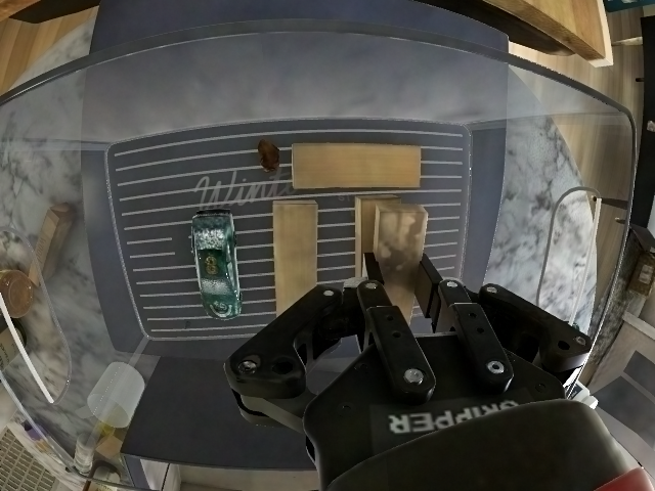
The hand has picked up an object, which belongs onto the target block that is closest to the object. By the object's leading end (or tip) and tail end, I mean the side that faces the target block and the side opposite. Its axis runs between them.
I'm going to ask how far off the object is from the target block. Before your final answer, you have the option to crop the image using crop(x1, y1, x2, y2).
crop(270, 140, 500, 370)
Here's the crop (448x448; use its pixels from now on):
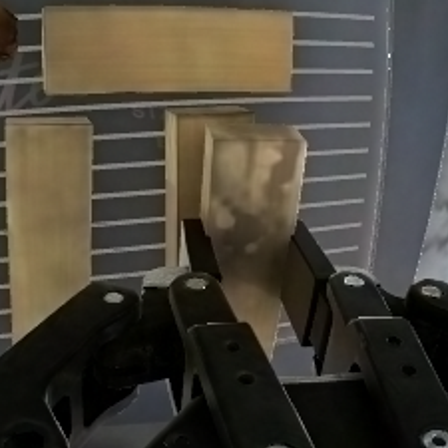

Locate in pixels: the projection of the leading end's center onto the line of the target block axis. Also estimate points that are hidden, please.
x=225, y=242

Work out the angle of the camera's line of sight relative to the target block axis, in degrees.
28.0 degrees

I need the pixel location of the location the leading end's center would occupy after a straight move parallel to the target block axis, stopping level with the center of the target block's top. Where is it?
x=228, y=231

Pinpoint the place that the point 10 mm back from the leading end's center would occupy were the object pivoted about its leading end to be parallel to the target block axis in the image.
x=250, y=254

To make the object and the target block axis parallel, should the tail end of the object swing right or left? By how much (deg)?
Right, 10.4 degrees

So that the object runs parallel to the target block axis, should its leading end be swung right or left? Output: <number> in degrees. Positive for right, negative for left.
-10.4

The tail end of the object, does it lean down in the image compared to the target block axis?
Yes

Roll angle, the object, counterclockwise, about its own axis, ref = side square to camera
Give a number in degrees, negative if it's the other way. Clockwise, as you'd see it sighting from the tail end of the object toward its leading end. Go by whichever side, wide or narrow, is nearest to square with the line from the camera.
-22.8

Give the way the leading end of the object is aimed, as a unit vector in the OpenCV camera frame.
[0.02, -0.43, 0.90]

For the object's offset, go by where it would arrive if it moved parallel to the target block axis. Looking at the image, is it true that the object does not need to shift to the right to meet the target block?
Yes

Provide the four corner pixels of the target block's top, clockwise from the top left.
x=175, y=114, x=256, y=110, x=246, y=330, x=174, y=340

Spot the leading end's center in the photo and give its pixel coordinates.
x=238, y=241

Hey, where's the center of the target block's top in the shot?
x=215, y=231

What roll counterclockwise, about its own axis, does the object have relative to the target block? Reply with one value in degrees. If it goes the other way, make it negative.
-1.4

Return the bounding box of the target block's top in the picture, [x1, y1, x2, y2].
[174, 110, 256, 340]
